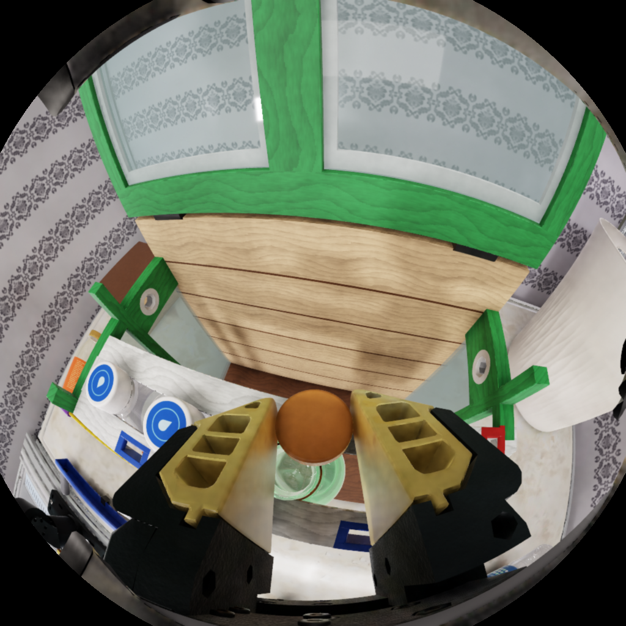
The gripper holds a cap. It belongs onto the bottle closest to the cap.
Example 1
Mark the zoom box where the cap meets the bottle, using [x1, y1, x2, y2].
[180, 300, 380, 500]
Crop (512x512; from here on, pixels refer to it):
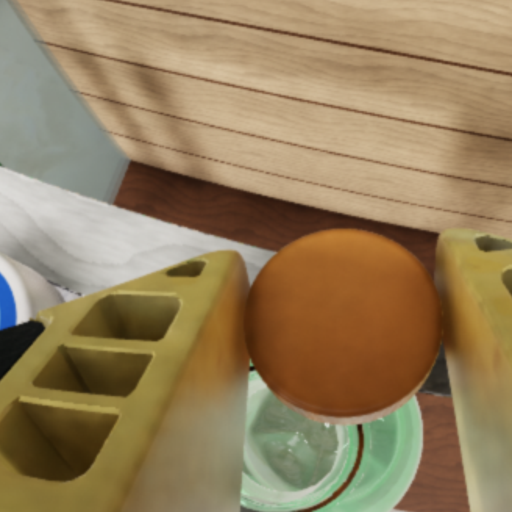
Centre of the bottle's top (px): (270, 441)
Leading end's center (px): (344, 335)
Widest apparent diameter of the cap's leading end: 185 px
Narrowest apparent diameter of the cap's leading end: 173 px
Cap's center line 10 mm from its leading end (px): (343, 321)
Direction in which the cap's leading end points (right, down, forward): [0.03, 0.64, 0.77]
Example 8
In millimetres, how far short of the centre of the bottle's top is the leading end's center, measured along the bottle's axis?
Unclear when looking along the axis: probably 0 to 6 mm. A look from the side would settle it.
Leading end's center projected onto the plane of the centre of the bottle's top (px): (344, 337)
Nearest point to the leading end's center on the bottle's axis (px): (268, 442)
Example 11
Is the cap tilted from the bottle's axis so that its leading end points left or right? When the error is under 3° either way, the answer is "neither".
neither
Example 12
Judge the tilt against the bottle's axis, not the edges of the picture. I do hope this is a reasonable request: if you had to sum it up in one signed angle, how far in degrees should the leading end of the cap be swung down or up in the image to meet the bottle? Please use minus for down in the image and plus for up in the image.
+5°
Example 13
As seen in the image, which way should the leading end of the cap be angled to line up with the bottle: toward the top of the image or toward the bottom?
top
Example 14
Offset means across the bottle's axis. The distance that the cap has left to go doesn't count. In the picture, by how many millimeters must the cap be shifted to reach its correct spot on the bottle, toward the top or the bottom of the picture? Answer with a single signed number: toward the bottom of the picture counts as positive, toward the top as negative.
+18 mm
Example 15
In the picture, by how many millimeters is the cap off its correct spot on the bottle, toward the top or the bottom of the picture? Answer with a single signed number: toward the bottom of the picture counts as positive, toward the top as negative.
-18 mm
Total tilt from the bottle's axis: 5°
